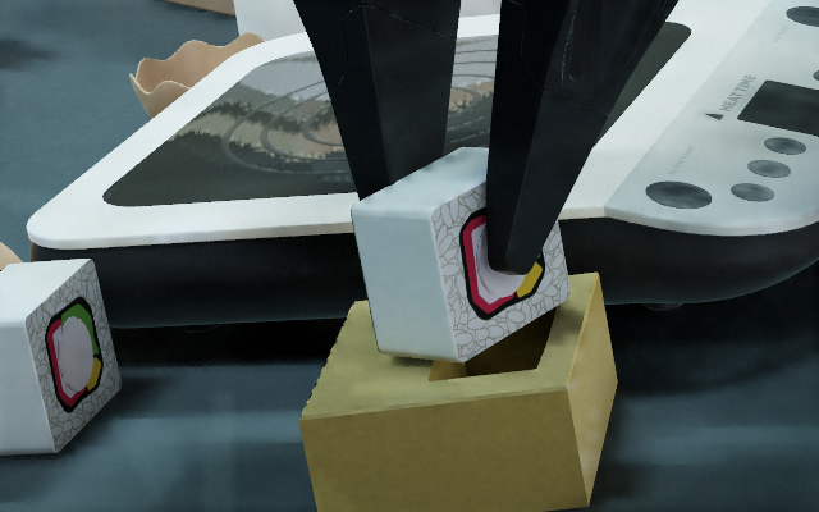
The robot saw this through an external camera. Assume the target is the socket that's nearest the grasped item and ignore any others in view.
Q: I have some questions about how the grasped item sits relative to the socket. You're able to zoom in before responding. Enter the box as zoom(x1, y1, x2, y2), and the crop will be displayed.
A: zoom(320, 120, 700, 500)
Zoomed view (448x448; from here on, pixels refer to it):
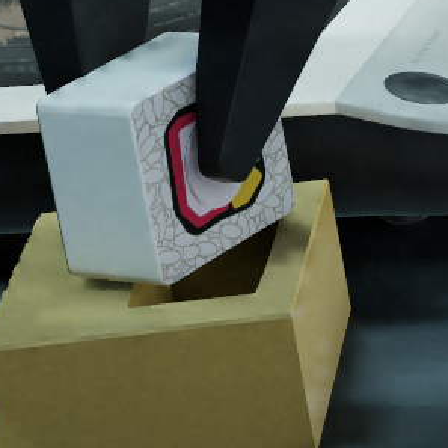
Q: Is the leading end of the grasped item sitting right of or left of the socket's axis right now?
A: left
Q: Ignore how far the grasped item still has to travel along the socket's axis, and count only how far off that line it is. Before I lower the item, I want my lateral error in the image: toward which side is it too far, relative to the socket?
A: The left.
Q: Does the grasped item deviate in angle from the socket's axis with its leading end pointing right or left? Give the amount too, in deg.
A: 0 degrees
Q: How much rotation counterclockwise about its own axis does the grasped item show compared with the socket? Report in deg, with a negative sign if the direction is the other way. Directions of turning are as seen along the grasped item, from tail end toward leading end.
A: -30
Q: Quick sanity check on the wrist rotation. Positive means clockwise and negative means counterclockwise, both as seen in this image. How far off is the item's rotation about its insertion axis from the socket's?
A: 30°
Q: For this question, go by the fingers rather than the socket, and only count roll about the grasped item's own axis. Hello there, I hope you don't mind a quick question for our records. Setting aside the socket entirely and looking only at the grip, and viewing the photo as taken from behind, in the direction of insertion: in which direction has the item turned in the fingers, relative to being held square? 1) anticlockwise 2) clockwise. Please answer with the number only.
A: 2
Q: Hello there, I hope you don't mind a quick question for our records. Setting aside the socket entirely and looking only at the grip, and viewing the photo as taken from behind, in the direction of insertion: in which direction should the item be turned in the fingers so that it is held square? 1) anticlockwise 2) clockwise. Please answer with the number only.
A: 1
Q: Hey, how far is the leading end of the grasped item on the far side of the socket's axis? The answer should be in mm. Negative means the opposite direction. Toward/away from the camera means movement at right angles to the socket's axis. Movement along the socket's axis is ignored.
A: 4.6
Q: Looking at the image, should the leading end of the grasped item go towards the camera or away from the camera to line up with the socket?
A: towards
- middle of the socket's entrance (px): (205, 257)
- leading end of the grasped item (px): (184, 243)
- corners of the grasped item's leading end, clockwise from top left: (69, 279), (203, 201), (297, 208), (164, 289)
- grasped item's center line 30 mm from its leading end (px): (151, 71)
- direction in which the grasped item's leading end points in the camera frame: [0.18, 0.94, 0.30]
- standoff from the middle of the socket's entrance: 1.3 mm
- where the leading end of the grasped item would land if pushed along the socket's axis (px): (186, 251)
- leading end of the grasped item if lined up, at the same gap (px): (204, 250)
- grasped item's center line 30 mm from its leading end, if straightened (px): (152, 72)
